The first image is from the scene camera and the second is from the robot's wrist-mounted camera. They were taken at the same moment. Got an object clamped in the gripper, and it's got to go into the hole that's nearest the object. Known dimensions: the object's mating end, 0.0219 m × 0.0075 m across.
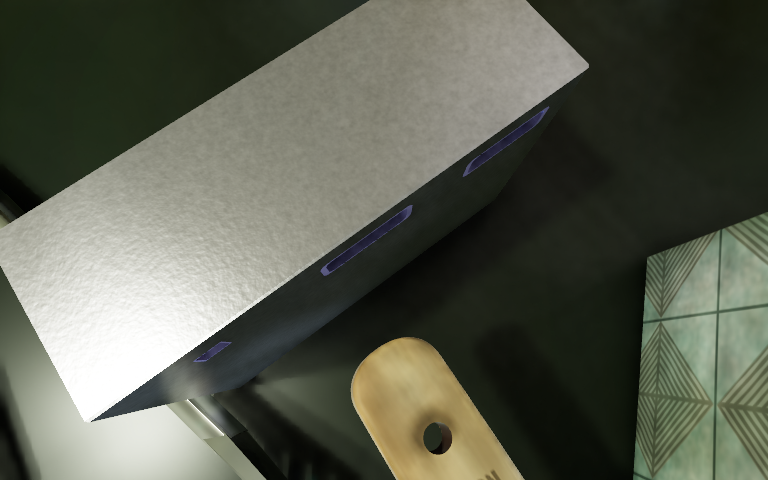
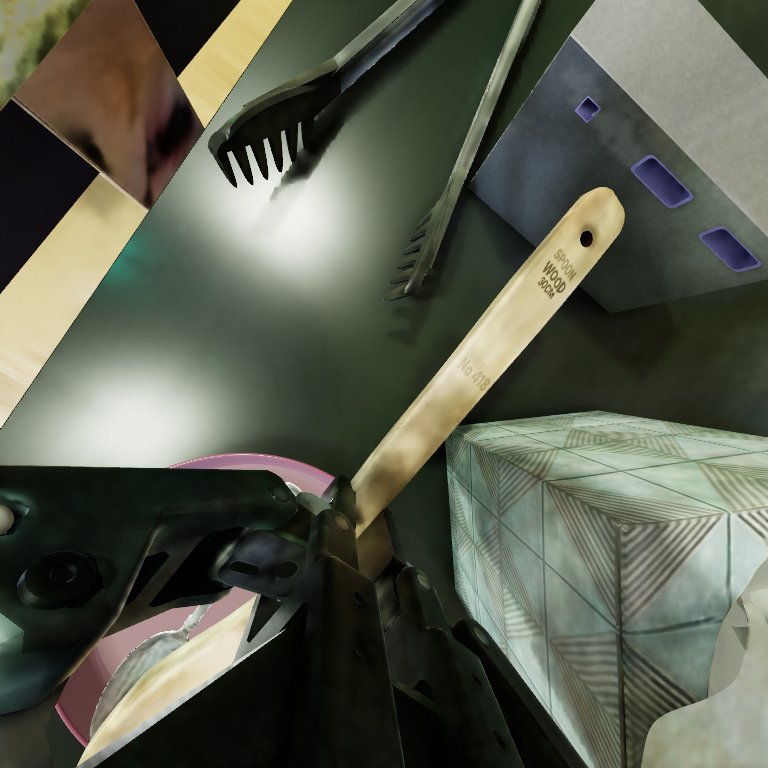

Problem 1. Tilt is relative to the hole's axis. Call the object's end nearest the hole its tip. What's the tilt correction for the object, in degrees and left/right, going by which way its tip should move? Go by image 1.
3° left
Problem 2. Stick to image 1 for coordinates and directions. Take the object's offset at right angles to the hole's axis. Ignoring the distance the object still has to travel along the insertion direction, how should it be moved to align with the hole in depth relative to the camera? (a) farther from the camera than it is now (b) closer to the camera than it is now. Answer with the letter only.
a
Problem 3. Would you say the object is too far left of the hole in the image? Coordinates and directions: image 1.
Yes
